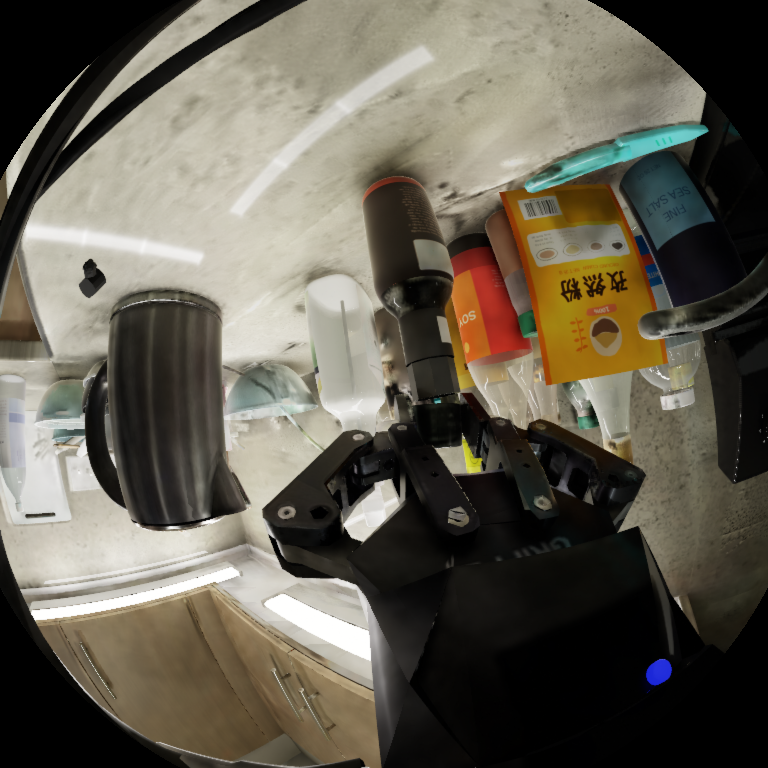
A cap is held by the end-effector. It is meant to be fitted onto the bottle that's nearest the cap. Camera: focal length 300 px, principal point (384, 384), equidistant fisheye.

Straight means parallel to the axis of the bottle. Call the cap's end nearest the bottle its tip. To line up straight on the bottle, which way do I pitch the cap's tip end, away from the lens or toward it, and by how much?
Toward the lens, 4°
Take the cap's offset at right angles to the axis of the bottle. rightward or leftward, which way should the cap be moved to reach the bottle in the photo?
rightward
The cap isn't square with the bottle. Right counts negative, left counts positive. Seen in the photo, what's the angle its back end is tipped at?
7°
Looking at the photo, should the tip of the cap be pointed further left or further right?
It should be pointed further left.
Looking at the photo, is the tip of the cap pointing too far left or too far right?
It's pointing too far right.
